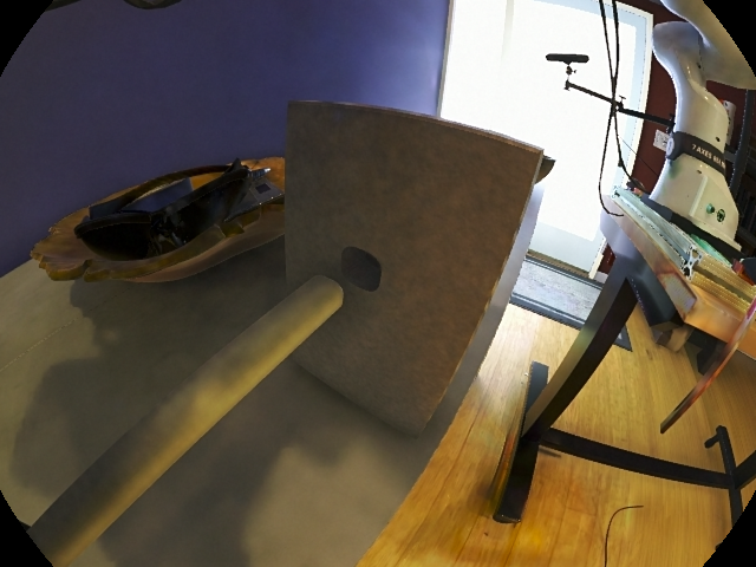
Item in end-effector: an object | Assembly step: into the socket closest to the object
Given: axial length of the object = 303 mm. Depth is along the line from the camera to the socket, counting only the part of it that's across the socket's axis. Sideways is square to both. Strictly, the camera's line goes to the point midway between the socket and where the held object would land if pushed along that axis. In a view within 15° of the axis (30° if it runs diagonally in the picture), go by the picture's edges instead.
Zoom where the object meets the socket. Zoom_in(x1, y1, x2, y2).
zoom_in(220, 190, 430, 400)
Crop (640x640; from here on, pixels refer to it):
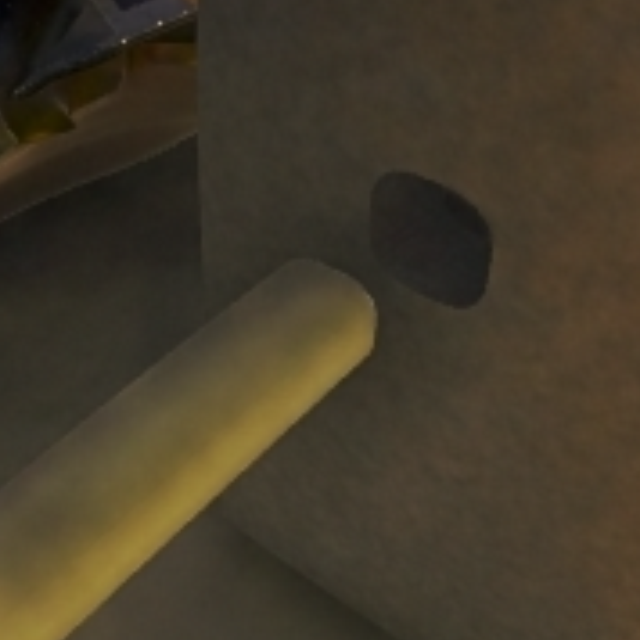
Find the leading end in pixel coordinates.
(335, 301)
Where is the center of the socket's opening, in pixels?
(427, 240)
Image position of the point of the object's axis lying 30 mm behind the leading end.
(99, 505)
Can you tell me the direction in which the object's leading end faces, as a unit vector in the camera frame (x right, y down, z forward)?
[0.50, -0.50, 0.71]
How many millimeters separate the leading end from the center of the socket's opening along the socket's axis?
6 mm
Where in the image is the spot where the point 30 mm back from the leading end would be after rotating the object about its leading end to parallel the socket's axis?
(80, 478)
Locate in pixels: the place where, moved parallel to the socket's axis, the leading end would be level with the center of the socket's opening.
(375, 274)
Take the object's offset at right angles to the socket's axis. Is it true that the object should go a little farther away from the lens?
No
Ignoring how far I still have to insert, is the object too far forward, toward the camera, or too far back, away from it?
It's too far back.
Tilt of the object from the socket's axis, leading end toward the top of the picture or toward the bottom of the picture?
up
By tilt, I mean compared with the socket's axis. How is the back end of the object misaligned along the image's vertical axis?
Tilted down
